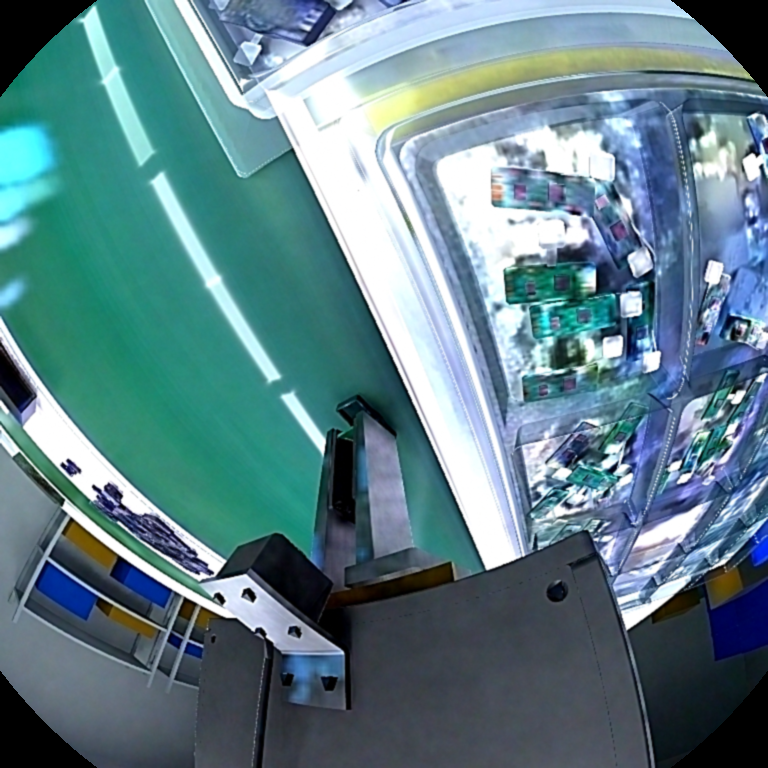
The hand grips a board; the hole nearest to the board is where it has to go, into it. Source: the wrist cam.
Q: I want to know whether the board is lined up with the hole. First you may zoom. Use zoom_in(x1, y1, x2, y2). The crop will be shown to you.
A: zoom_in(330, 390, 440, 500)
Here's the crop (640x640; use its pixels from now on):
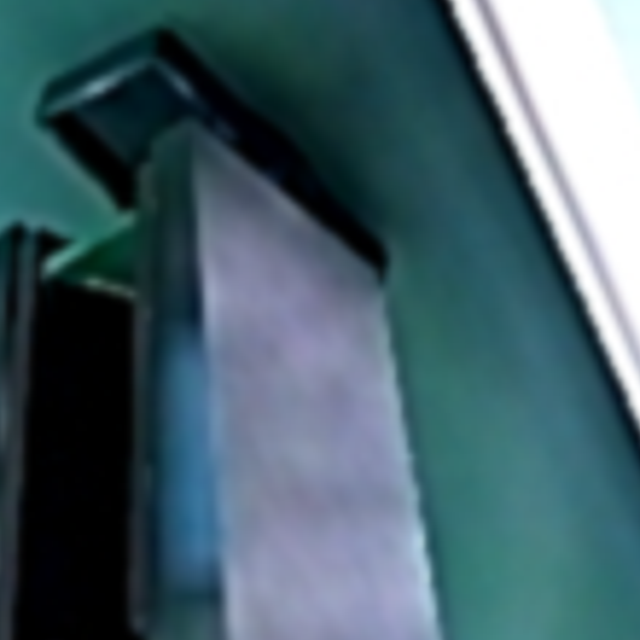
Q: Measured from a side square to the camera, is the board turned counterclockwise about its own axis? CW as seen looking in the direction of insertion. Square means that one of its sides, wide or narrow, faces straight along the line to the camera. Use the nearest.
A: Yes
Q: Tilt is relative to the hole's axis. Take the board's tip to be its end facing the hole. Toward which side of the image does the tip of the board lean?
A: Left
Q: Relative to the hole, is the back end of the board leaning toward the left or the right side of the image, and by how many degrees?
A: Toward the right side, 28 degrees
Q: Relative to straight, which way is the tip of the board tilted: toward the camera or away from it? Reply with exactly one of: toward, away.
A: toward
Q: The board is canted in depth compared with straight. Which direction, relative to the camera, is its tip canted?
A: Toward the camera
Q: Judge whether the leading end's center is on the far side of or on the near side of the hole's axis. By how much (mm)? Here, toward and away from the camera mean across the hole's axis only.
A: 0.3 mm to the near side
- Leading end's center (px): (193, 270)
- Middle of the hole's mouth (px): (211, 204)
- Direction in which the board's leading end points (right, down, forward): [-0.28, -0.81, 0.52]
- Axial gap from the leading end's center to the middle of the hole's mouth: 8.2 mm
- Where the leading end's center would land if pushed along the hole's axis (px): (212, 202)
